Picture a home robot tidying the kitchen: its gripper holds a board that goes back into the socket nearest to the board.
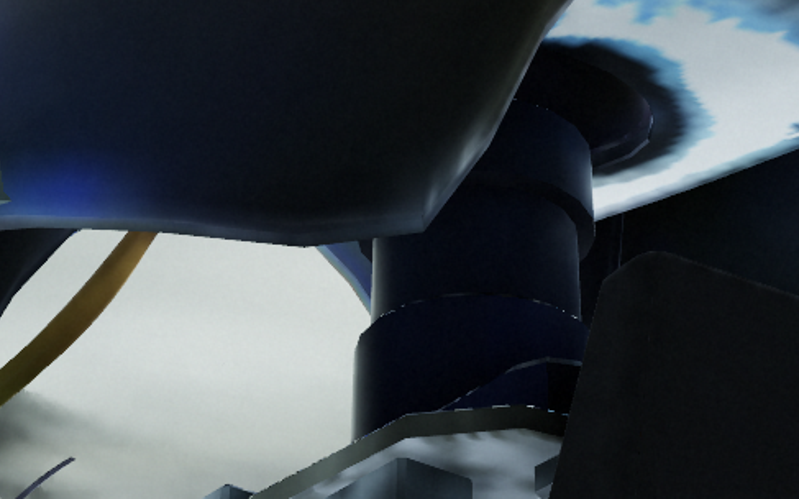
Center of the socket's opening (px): (482, 112)
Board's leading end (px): (475, 156)
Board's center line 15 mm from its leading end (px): (476, 351)
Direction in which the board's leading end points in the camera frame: [-0.01, -0.78, 0.63]
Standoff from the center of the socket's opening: 3.3 mm
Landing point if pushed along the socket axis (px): (480, 113)
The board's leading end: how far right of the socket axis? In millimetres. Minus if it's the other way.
-0.2
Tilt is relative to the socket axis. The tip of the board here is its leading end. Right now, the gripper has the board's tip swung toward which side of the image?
Left
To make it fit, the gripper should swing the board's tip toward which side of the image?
Right
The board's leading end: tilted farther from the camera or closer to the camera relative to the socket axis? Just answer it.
Farther
